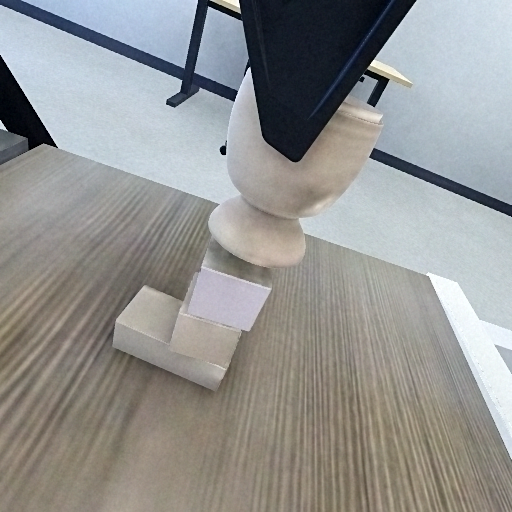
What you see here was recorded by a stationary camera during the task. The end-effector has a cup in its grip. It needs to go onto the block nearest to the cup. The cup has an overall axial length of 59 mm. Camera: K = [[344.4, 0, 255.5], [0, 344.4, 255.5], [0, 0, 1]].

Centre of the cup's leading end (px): [256, 236]
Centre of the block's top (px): [242, 255]
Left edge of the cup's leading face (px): [209, 217]
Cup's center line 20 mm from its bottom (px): [274, 193]
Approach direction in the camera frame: [-0.33, 0.74, 0.59]
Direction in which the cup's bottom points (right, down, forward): [-0.34, 0.79, 0.52]
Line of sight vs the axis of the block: 53°
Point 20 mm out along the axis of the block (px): [257, 217]
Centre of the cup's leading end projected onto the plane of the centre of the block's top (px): [247, 257]
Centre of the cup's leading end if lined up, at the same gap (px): [250, 234]
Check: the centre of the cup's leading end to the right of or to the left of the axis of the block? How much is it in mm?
2.6 mm right
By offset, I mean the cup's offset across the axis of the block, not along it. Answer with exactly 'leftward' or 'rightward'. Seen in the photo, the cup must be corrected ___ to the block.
leftward
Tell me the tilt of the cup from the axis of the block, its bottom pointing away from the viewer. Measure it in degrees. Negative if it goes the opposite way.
-5
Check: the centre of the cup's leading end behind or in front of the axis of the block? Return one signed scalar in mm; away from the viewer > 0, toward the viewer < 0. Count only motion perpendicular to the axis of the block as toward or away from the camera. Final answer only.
-0.2
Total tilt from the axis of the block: 5°
